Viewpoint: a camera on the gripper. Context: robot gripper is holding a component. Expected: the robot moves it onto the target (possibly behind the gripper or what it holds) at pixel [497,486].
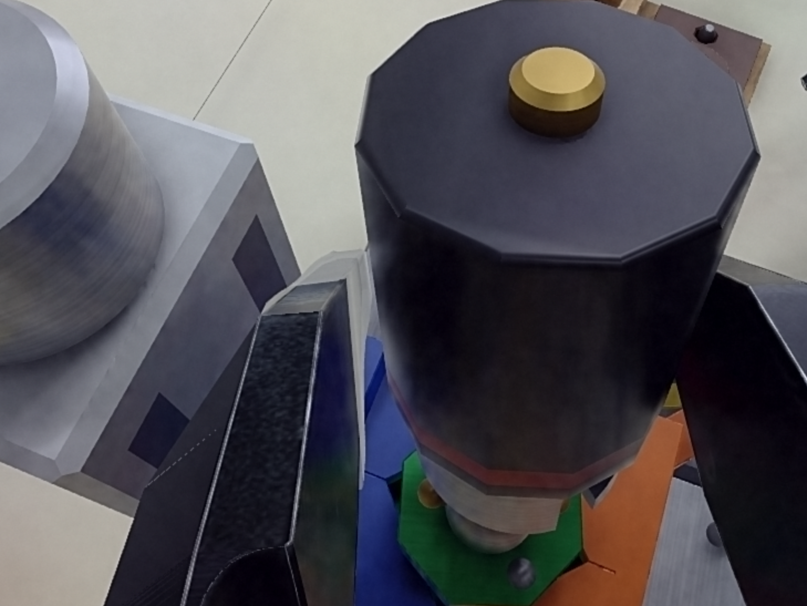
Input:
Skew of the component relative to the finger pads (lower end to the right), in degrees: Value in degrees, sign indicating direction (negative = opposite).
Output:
-0.1

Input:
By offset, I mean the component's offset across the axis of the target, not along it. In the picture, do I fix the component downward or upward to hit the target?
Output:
Fix it downward in the picture.

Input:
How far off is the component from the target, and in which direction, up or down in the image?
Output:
6.9 mm up

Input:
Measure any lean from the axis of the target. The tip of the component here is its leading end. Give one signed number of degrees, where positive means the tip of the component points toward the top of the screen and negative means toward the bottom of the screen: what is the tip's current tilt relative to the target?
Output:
-12.5

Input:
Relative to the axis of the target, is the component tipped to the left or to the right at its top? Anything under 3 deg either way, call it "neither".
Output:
neither
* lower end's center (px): (518, 428)
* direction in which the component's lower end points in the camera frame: [0.02, 0.67, 0.74]
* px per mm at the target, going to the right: 6.8

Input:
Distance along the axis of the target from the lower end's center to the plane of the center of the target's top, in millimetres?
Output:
Unclear when looking along the axis: roughly 0 to 10 mm. A look from the side would help.
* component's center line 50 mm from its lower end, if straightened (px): (566, 296)
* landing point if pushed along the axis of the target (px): (514, 438)
